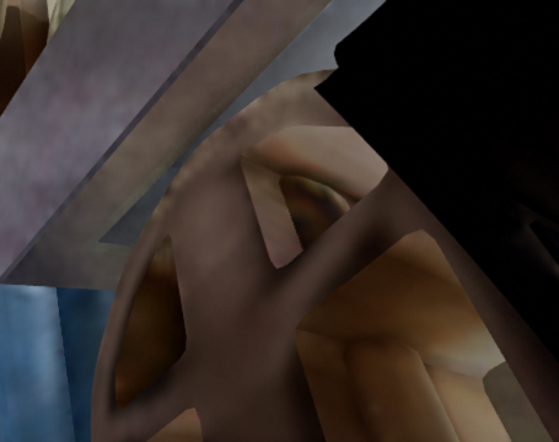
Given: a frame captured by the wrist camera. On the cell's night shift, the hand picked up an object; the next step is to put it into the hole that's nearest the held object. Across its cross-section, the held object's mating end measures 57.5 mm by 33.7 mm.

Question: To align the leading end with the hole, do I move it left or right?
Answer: Right
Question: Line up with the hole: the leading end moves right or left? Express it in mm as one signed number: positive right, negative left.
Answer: +5
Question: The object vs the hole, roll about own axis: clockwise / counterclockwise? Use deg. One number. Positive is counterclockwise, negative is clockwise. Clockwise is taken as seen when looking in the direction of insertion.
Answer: 0
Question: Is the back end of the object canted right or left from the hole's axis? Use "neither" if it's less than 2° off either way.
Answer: neither
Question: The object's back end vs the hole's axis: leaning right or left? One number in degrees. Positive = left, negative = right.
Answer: +1
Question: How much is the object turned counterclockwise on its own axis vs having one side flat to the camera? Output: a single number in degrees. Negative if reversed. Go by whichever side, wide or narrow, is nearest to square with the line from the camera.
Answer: +34
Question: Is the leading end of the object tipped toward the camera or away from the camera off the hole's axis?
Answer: Away
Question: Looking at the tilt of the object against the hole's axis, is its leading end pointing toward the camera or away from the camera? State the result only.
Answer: Away
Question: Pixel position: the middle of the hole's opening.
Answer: [298, 156]
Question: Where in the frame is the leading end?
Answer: [282, 194]
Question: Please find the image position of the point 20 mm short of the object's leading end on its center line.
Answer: [320, 301]
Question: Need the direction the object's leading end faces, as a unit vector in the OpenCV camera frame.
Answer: [-0.23, -0.72, 0.65]
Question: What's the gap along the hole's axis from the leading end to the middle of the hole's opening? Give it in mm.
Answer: 6 mm
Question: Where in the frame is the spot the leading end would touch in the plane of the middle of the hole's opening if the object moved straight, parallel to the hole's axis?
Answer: [270, 166]
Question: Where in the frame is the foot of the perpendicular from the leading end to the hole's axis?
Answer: [310, 184]
